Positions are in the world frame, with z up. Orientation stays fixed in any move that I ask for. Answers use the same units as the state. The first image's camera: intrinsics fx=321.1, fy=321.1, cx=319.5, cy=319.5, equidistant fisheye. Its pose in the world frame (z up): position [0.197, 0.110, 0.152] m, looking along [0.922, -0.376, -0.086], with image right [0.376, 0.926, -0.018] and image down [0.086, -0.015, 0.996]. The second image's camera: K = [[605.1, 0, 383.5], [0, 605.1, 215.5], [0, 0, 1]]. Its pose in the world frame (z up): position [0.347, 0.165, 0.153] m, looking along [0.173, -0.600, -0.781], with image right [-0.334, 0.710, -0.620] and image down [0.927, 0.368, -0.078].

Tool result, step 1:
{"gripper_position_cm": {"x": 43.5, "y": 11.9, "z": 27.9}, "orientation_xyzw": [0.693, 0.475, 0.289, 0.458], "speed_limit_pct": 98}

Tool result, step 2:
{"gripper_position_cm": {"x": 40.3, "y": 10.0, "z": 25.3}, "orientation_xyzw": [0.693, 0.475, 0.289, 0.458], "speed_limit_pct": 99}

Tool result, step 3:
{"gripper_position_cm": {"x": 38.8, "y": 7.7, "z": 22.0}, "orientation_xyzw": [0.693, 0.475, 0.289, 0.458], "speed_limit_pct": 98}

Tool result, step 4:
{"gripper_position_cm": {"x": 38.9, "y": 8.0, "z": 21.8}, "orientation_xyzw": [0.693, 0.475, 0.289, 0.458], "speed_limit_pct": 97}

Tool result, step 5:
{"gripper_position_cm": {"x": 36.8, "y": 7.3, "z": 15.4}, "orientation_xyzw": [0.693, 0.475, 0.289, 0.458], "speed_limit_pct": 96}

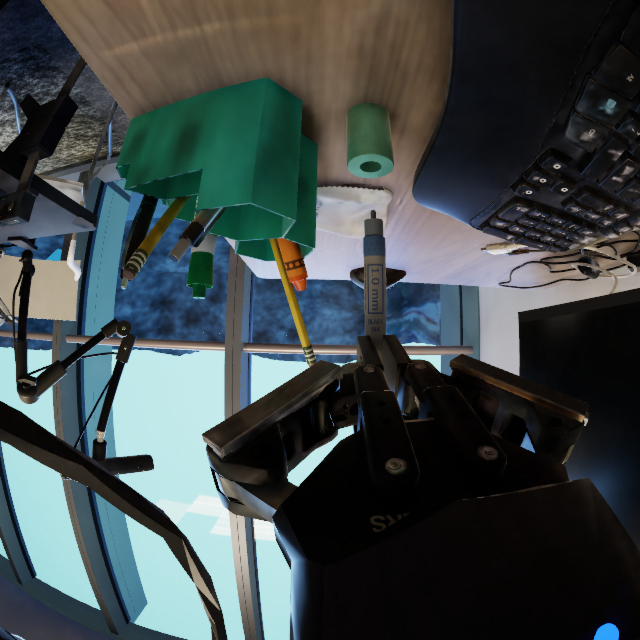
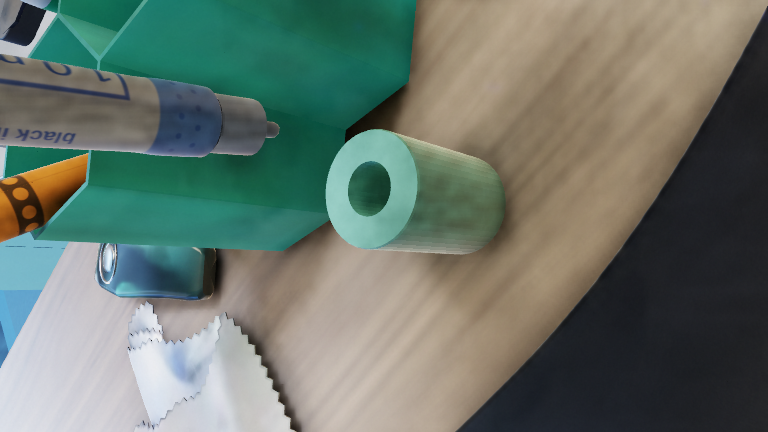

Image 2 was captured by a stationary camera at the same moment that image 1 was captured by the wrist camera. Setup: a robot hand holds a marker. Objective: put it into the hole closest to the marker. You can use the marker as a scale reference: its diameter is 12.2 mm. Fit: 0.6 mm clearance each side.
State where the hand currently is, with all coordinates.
{"x": 36.8, "y": 7.3, "z": 15.4}
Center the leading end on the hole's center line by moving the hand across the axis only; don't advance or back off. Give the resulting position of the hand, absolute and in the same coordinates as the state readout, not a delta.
{"x": 37.7, "y": 7.1, "z": 15.4}
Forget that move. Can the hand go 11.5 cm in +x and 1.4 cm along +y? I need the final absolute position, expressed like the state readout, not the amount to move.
{"x": 48.3, "y": 8.7, "z": 15.4}
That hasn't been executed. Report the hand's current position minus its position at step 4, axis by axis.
{"x": -2.1, "y": -0.7, "z": -6.4}
